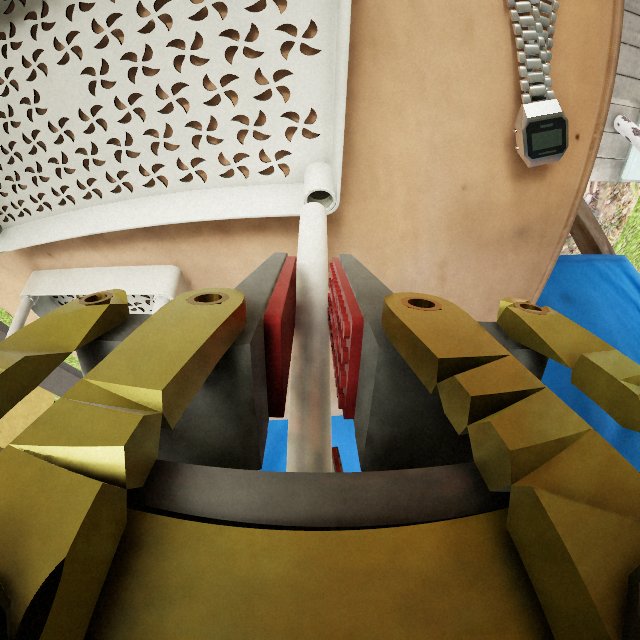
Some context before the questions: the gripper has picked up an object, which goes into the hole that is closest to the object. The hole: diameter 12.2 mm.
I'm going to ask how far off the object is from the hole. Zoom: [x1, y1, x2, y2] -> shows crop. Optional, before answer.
[260, 170, 360, 270]
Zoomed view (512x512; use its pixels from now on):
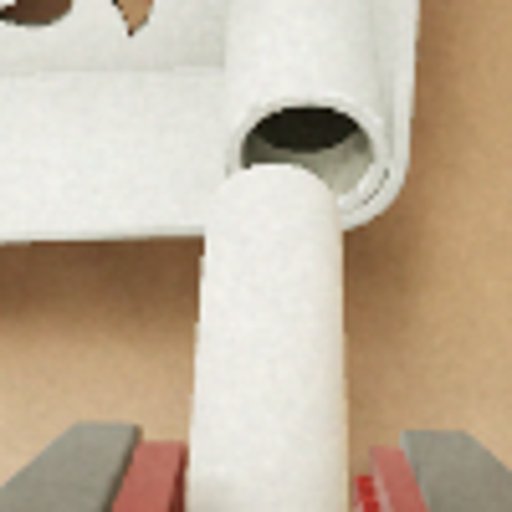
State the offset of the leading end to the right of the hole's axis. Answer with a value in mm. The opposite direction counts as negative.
-3.2
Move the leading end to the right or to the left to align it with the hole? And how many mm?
Right, 3.2 mm
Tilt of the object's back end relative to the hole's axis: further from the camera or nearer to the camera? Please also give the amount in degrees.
Nearer, 5°
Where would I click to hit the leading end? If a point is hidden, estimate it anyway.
(273, 217)
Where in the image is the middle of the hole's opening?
(307, 158)
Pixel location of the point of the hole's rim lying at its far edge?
(307, 207)
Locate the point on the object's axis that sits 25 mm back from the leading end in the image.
(269, 393)
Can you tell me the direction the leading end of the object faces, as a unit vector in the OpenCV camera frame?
[0.00, -0.81, 0.59]
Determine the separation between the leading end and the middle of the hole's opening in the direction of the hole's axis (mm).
8.5 mm
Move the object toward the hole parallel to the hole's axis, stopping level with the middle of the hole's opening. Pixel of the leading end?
(273, 161)
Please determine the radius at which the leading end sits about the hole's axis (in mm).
3.3 mm
